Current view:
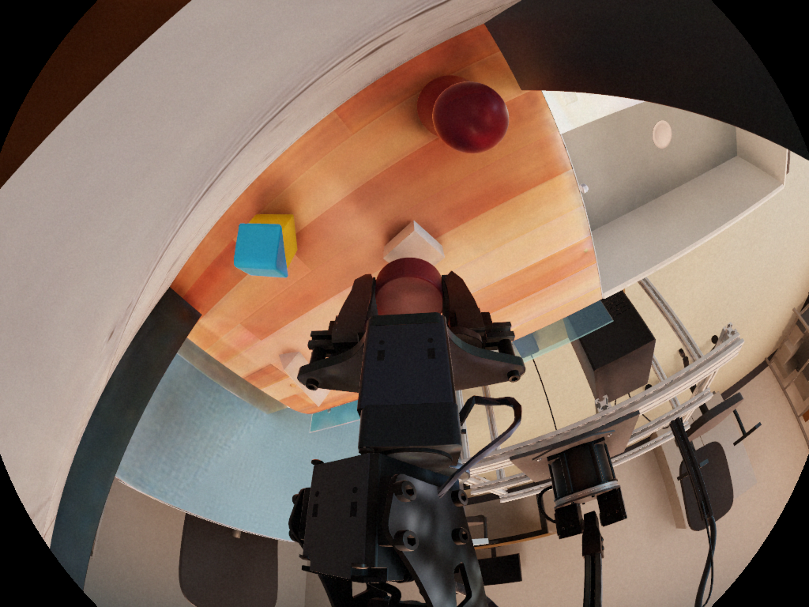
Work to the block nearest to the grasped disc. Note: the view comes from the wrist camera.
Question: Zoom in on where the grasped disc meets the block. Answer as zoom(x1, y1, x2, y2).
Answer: zoom(330, 180, 480, 330)
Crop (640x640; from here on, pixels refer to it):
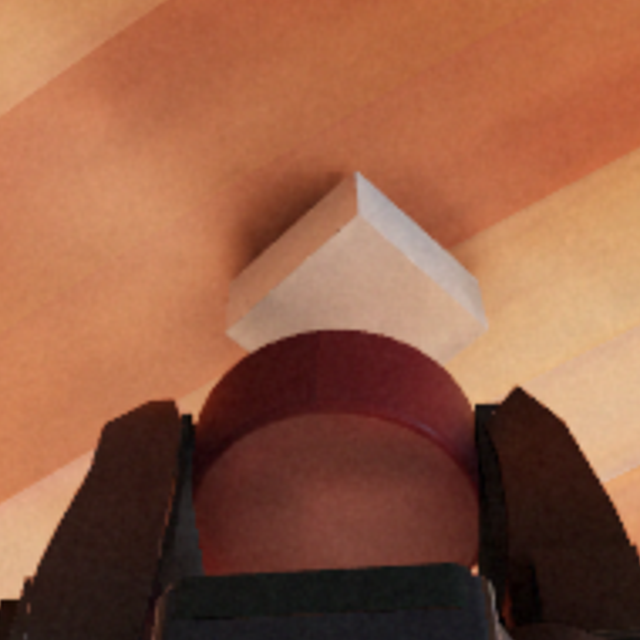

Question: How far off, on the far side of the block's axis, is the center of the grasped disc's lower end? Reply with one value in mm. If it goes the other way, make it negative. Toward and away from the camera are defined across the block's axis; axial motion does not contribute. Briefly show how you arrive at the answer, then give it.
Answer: Leading end at (336, 449), block at (357, 331)
Gap along the axis ≈ 25.7 mm
Pushed straight on, it lands at (333, 347)
Its miss has a component of 14.9 px to the far side
Scale that way ≈ 5.34 px/mm
Offset = 14.9 / 5.34 = 2.8 mm
Answer: 2.8

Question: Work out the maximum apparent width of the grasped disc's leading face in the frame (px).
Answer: 286

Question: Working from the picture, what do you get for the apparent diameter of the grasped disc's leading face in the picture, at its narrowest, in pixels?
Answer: 231

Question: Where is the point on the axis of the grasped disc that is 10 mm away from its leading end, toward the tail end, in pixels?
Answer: (337, 493)

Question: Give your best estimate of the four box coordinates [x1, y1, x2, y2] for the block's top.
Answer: [221, 211, 491, 437]

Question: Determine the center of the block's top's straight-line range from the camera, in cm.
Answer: 19.7 cm

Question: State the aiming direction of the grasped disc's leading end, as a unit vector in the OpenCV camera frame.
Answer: [0.00, -0.64, 0.77]

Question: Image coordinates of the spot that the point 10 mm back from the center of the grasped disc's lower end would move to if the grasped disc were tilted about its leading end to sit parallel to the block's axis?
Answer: (338, 495)

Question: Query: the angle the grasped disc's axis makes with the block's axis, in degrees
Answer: 2
